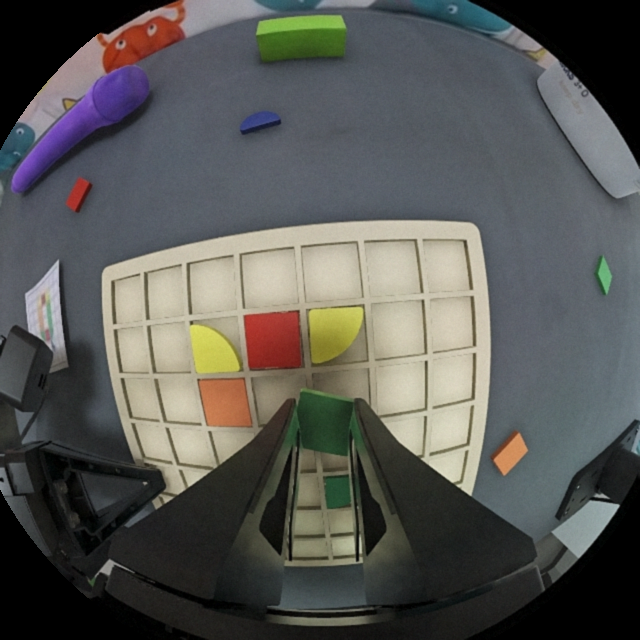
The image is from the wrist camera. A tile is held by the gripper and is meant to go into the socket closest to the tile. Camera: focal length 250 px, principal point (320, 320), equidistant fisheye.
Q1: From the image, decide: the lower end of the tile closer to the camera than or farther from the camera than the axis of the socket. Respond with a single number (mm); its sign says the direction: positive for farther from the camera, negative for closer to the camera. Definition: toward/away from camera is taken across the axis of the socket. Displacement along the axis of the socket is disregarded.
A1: 3.6
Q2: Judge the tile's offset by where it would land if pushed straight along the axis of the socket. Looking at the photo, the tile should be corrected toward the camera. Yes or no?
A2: Yes
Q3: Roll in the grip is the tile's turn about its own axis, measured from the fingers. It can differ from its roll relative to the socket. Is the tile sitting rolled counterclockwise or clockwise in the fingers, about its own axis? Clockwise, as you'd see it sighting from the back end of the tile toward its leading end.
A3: clockwise
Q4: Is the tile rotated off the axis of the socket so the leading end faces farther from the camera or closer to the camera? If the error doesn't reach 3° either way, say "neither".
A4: neither
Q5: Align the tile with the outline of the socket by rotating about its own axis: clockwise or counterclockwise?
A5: counterclockwise
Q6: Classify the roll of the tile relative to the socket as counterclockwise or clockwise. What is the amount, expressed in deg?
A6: clockwise, 18°
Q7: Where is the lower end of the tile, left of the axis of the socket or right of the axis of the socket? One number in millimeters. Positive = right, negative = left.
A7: -9.0
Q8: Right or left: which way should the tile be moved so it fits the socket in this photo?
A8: right
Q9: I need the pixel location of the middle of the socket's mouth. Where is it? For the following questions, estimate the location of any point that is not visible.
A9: (342, 397)
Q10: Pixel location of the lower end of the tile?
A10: (325, 421)
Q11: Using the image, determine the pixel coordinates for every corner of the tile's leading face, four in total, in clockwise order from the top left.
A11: (302, 387), (362, 400), (346, 451), (289, 439)
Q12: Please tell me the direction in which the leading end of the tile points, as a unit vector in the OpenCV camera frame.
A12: [0.02, -0.02, 1.00]
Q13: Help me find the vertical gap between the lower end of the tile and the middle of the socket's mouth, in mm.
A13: 16.3 mm
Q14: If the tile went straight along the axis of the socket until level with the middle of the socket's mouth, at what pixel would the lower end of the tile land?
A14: (324, 407)
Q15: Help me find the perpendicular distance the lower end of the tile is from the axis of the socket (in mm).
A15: 9.7 mm
